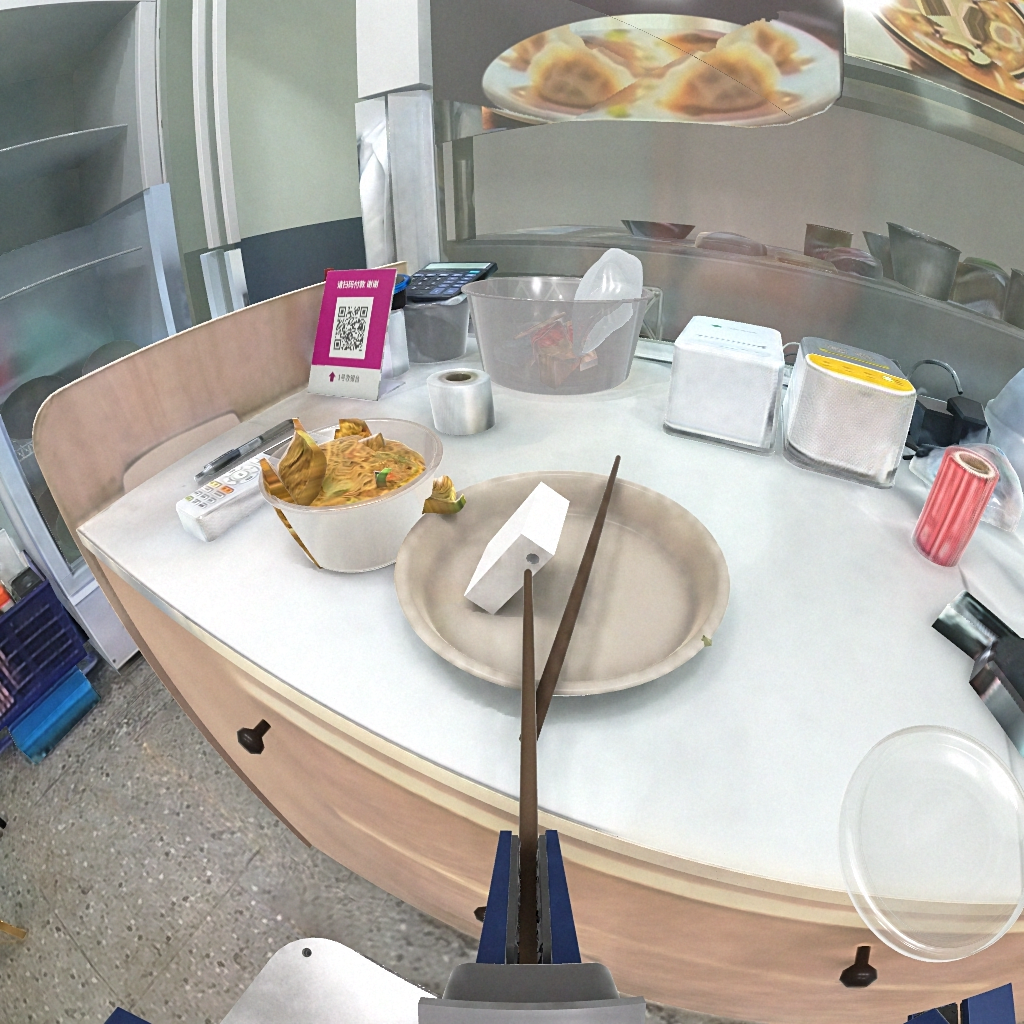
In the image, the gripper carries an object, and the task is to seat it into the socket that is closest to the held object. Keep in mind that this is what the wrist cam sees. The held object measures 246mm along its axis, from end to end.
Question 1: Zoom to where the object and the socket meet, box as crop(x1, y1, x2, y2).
crop(470, 520, 570, 620)
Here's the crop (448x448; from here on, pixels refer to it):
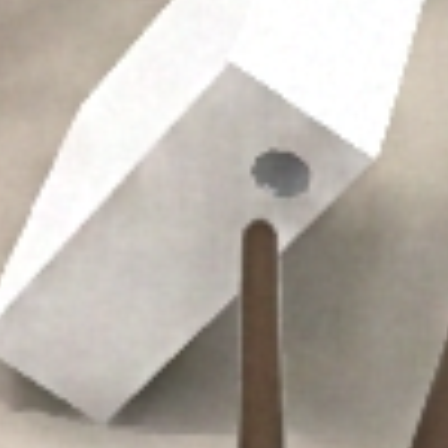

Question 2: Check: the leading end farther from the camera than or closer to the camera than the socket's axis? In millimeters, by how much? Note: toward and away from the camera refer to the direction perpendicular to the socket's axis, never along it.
Closer, 3.1 mm

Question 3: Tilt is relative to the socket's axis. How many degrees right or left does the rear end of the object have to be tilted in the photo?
14.3° left.

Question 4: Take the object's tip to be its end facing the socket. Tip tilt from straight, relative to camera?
4.0° toward the camera.

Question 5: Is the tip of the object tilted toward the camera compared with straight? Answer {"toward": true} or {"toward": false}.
{"toward": true}
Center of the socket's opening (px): (281, 174)
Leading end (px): (259, 225)
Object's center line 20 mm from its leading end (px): (260, 371)
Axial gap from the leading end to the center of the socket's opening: 12.6 mm
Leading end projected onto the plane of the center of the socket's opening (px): (284, 153)
